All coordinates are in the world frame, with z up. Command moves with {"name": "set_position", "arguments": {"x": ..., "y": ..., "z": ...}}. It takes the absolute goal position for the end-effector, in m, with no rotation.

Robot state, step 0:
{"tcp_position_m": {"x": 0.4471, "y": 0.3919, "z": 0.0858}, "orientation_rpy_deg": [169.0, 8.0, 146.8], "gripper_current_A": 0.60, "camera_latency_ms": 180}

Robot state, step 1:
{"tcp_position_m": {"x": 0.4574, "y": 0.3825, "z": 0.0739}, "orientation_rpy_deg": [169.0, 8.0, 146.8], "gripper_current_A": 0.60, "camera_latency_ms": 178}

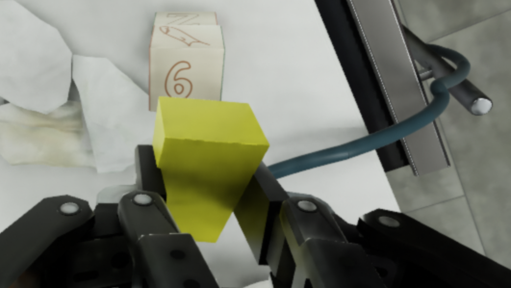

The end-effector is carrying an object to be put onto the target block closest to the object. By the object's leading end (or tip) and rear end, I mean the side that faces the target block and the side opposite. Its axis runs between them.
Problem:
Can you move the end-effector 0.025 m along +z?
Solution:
{"name": "set_position", "arguments": {"x": 0.4574, "y": 0.3825, "z": 0.0989}}
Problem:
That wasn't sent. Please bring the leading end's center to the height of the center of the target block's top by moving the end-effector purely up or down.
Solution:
{"name": "set_position", "arguments": {"x": 0.4574, "y": 0.3825, "z": 0.0326}}
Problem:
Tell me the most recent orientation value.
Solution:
[169.0, 8.0, 146.8]
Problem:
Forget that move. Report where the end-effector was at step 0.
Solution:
{"x": 0.4471, "y": 0.3919, "z": 0.0858}
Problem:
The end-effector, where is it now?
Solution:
{"x": 0.4574, "y": 0.3825, "z": 0.0739}
